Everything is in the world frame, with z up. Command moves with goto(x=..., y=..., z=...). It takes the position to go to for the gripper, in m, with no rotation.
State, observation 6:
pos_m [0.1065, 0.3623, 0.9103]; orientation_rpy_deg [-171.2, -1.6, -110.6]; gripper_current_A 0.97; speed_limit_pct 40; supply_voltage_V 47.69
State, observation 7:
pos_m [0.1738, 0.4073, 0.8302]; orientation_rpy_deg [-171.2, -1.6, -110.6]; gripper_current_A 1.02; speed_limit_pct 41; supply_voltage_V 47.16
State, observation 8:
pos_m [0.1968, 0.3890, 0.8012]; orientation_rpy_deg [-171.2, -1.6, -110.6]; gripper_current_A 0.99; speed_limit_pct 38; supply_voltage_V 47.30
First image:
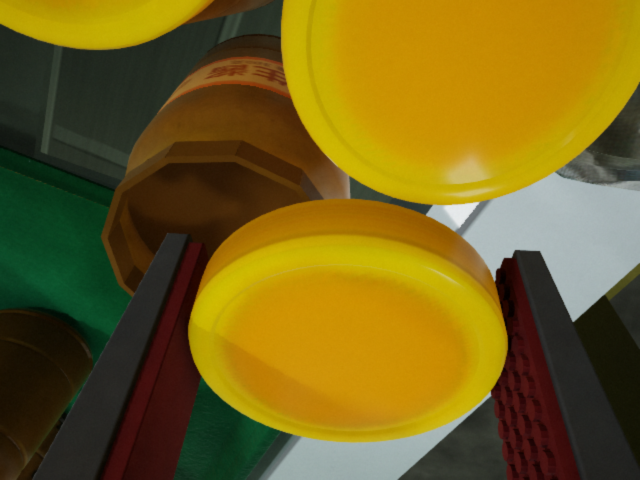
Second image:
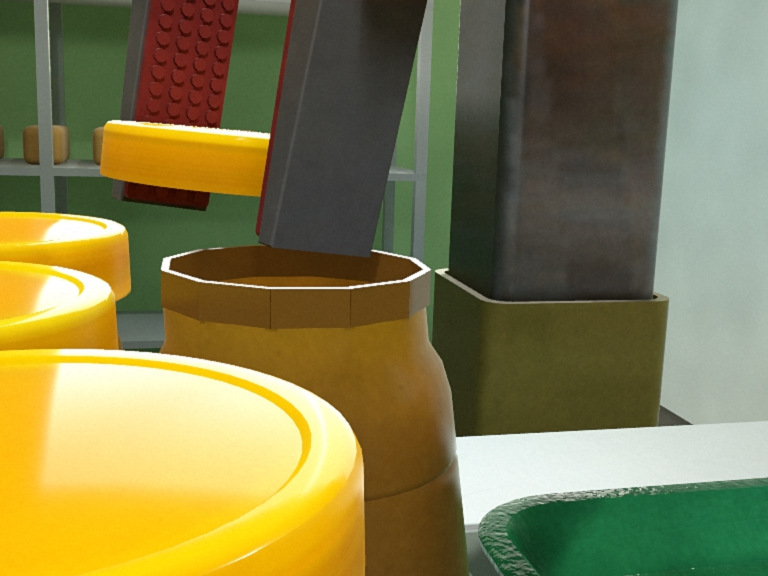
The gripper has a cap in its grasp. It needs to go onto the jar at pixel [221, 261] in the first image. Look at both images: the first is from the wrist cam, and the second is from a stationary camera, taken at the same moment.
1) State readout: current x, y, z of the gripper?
[0.1968, 0.3890, 0.8012]
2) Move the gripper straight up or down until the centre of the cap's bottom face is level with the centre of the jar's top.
goto(x=0.1968, y=0.3890, z=0.7880)
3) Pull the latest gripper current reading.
0.99 A
